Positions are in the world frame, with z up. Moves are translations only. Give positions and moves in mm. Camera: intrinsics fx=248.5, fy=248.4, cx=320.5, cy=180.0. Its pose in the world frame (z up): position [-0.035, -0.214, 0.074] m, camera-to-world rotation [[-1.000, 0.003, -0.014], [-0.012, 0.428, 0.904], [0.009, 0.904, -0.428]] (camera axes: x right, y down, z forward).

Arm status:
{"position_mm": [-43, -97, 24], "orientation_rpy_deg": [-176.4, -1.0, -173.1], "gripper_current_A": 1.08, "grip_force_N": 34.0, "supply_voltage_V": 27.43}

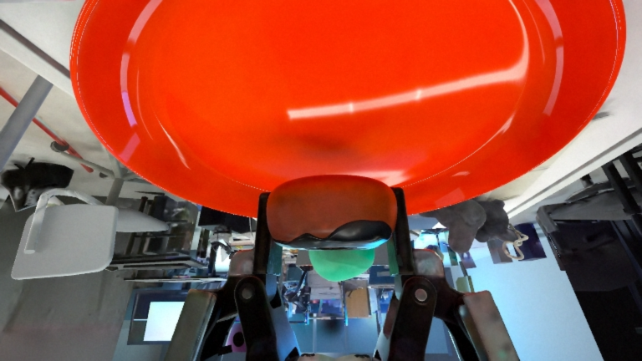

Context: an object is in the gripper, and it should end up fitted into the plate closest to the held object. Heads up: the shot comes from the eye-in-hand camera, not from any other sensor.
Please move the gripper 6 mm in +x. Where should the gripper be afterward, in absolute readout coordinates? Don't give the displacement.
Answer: [-37, -97, 24]
